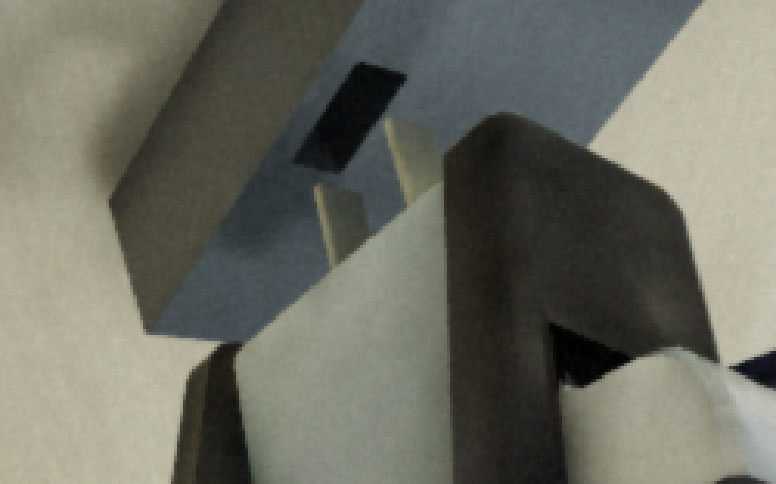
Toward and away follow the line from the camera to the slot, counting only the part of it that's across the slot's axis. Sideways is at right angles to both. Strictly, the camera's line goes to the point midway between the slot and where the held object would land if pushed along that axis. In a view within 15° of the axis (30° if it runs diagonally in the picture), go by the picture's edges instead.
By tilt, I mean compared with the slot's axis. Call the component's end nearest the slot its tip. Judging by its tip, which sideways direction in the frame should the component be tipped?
Left
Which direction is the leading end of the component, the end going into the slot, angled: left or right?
right
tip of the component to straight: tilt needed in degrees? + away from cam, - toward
+7°
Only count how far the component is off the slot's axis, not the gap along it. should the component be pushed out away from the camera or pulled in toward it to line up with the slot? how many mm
pushed out away from the camera, 0.9 mm
